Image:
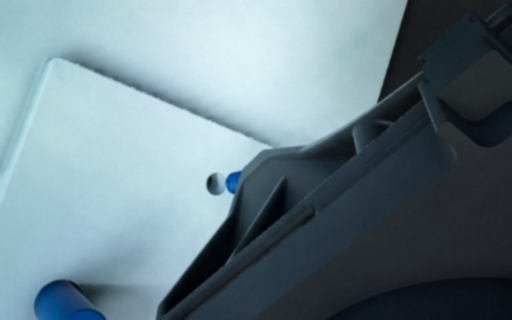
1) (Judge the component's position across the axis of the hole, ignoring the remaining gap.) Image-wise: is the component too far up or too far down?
Too far up

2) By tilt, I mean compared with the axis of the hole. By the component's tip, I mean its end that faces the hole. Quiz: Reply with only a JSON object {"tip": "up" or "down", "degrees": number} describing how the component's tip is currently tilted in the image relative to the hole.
{"tip": "down", "degrees": 12}

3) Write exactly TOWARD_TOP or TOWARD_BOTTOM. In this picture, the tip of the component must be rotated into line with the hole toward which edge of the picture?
TOWARD_TOP

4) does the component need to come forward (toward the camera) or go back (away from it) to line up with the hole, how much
back, 3 mm

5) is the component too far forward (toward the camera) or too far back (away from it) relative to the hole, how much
too far forward, 3 mm

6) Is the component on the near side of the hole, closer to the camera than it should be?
Yes
